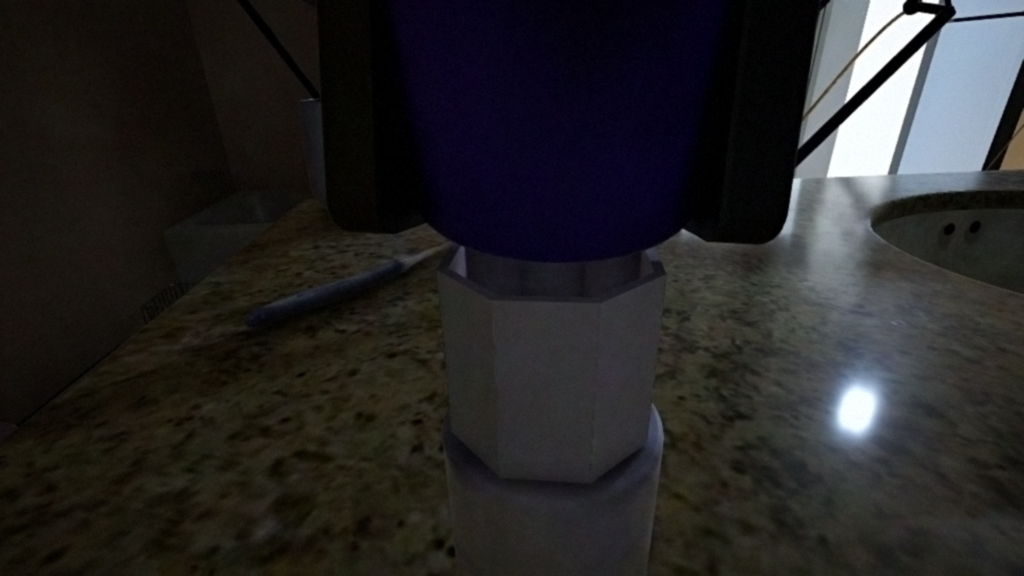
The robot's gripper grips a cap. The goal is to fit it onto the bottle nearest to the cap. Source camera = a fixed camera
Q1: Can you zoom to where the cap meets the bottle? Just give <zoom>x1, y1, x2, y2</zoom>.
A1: <zoom>250, 0, 740, 490</zoom>
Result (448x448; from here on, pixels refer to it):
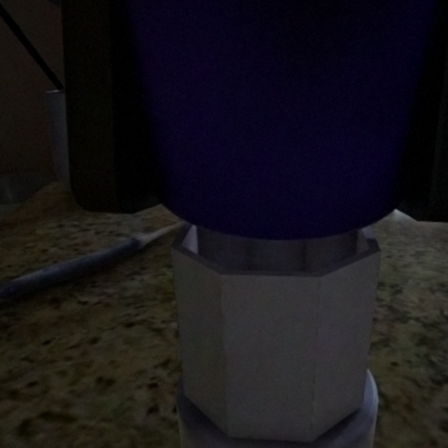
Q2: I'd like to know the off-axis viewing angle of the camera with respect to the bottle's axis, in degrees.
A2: 69 degrees
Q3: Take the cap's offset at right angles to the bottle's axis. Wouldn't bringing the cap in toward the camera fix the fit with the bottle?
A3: Yes
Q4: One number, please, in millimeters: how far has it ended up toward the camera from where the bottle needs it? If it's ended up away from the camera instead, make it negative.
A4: -1.8 mm
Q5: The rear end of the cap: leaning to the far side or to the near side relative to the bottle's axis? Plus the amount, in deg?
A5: Near side, 10 degrees
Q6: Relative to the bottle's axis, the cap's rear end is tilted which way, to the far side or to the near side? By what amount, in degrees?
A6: Near side, 10 degrees
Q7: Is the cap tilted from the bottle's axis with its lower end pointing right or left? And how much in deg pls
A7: Left, 1 degree
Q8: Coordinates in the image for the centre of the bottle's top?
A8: (275, 232)
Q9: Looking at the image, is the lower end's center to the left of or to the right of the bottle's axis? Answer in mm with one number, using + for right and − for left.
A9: +0.1
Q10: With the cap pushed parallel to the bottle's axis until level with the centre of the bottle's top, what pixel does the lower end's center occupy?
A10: (276, 228)
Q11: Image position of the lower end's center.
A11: (276, 183)
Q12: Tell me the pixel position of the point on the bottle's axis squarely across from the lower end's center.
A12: (276, 186)
